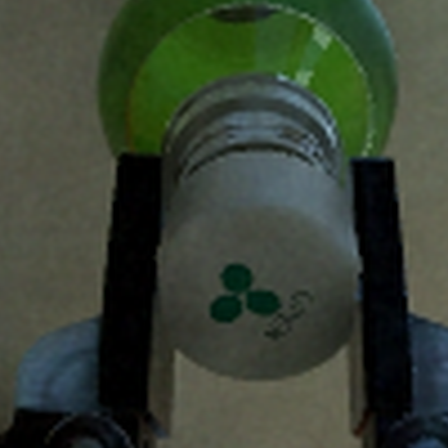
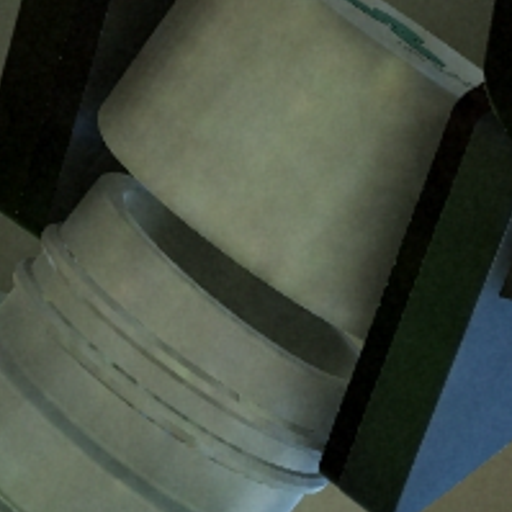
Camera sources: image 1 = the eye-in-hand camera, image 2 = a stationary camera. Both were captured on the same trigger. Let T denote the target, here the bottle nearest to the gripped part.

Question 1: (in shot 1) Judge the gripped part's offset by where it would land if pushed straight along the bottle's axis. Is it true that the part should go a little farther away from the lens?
No
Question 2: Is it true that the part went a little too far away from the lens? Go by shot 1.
Yes
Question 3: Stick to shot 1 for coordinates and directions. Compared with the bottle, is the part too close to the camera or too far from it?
Too far
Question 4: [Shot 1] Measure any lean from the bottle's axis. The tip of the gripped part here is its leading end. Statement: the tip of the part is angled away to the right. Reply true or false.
true
